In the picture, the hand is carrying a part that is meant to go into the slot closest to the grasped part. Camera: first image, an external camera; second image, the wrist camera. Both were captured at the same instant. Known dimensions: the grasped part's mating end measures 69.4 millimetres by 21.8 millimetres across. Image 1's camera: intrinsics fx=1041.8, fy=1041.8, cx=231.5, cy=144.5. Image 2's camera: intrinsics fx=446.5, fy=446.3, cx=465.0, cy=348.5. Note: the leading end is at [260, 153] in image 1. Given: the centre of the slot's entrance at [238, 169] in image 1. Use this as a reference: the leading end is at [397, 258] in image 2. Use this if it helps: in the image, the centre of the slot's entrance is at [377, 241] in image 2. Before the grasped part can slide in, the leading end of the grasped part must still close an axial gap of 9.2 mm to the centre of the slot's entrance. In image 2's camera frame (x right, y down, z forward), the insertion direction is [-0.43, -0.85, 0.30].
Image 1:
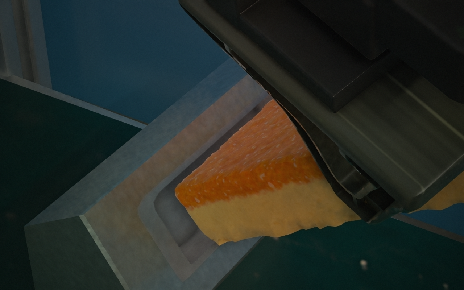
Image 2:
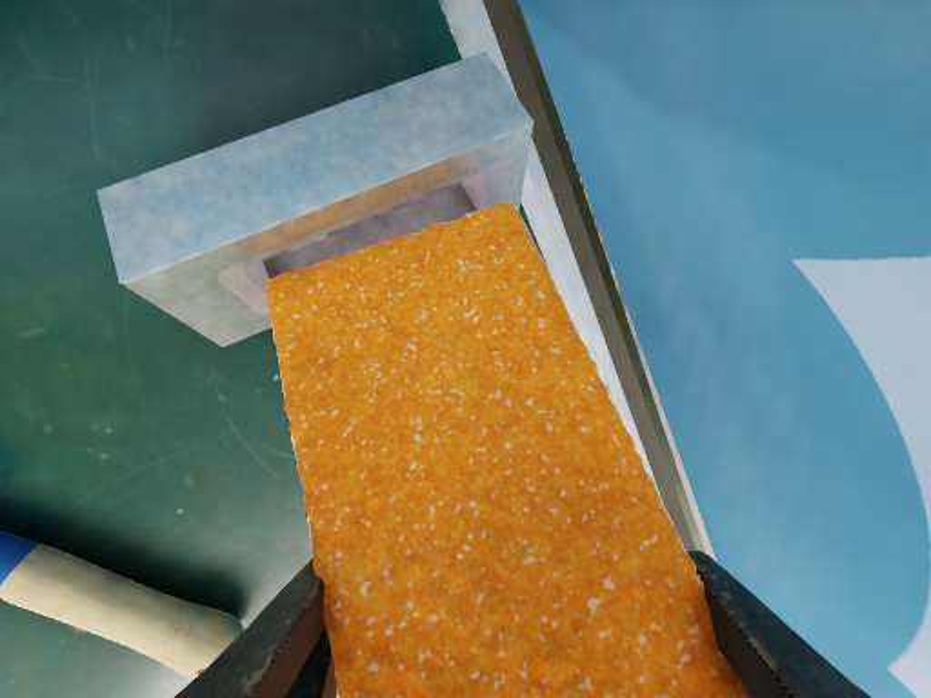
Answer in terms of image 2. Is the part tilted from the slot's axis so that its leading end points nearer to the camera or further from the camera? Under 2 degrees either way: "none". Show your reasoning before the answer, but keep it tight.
If it were straight, the part would be seen about 59° from end-on
It's seen about 54° from end-on
Its back end leans 59 - 54 = 5° nearer to the camera, so its leading end points further from the camera
Answer: further

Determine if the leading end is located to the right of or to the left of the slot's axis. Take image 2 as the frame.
right

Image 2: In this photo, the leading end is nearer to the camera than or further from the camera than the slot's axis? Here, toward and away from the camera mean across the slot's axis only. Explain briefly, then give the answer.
Image 2: leading end at [397, 258], slot at [377, 241]
Image 1: leading end at [260, 153], slot at [238, 169]
Let g be the gap along the axis, d the offset away from image 2's camera, and s the offset to the right in image 2
s ≈ 3.2 mm
In image 2 it looks 6.3 mm out along the axis: 0.83 g + 0.56 d - 0.01 s = 6.3
In image 1 it looks -3.5 mm across the axis (down is positive): 0.88 d - 0.47 s = -3.5
Solving: g = 9.2 mm, d = -2.3 mm
Answer: nearer

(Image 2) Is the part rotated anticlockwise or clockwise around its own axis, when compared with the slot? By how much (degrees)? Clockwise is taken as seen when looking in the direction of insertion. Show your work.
Across its leading end, its midline runs from [279, 296] to [512, 221]
Matched to the slot, that would run from [278, 294] to [511, 223]
So it's rolled about 2° anticlockwise
Answer: 2 degrees anticlockwise

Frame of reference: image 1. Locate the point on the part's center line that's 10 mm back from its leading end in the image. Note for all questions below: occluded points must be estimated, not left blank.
[279, 147]

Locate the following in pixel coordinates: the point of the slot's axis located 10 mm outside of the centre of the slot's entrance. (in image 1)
[260, 164]

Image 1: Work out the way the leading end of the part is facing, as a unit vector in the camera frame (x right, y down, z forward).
[-0.57, 0.17, 0.81]

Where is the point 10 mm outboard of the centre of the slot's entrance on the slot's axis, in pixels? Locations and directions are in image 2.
[390, 268]

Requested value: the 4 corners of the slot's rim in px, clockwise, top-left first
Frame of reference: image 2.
[238, 268], [488, 169], [485, 220], [276, 306]

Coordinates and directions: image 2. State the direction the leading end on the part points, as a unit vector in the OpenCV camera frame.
[-0.32, -0.87, 0.38]

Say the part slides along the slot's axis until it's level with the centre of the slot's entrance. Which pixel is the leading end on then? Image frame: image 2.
[385, 232]

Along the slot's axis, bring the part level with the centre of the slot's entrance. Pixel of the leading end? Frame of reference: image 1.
[239, 157]
